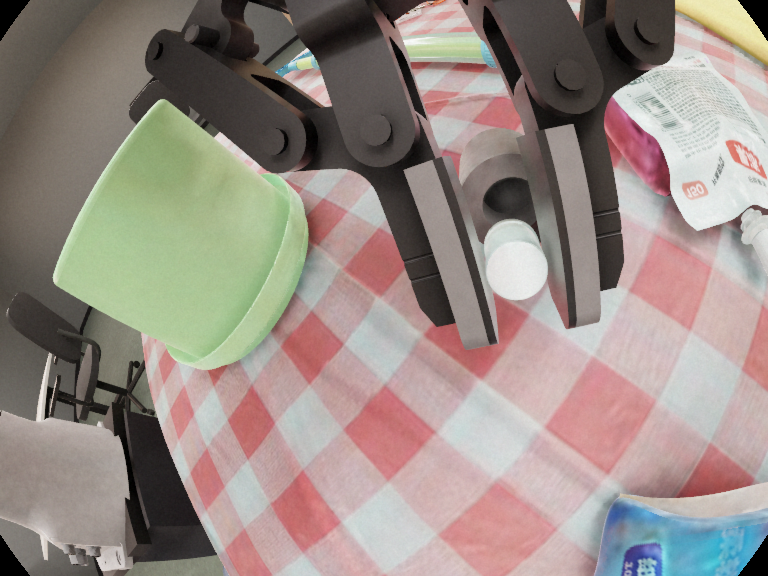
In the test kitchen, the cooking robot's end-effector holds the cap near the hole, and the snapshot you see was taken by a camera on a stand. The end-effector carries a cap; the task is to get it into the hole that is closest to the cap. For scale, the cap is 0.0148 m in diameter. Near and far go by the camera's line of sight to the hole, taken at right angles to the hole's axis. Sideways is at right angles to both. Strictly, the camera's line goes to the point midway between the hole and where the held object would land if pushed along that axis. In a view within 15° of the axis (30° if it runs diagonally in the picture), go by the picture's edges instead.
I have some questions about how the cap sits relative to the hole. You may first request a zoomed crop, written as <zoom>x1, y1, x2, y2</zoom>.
<zoom>410, 130, 610, 330</zoom>
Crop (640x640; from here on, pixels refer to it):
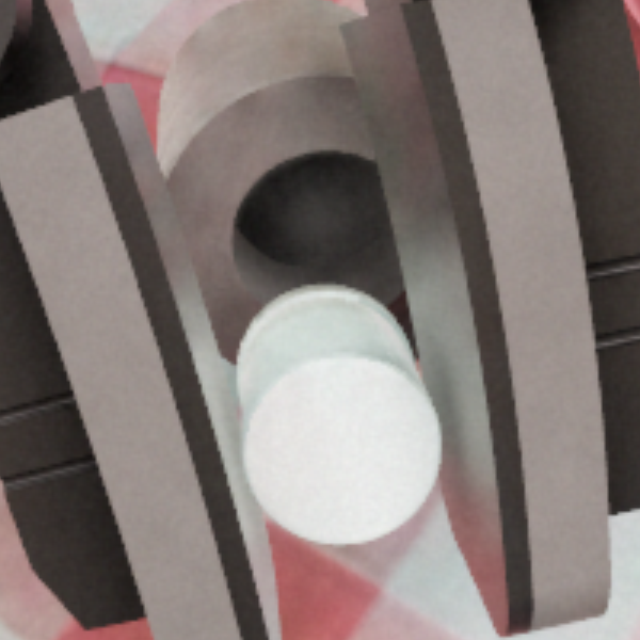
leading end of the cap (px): [324, 370]
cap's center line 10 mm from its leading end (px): [333, 410]
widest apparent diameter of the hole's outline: 190 px
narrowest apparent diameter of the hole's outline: 175 px
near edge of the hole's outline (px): [304, 153]
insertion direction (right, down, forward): [0.22, -0.64, 0.74]
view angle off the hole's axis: 26.0°
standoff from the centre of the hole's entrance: 4 mm
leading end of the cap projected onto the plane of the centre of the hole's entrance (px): [319, 346]
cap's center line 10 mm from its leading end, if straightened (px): [337, 442]
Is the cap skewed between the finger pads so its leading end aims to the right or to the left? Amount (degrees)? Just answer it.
right, 2.4°
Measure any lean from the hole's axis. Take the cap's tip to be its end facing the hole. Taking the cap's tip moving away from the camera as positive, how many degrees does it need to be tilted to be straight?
-15.6°
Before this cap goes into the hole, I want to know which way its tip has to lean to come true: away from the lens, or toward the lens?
Toward the lens
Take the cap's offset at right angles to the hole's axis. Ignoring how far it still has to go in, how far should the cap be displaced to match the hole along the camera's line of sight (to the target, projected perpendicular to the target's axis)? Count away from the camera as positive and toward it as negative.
-9 mm
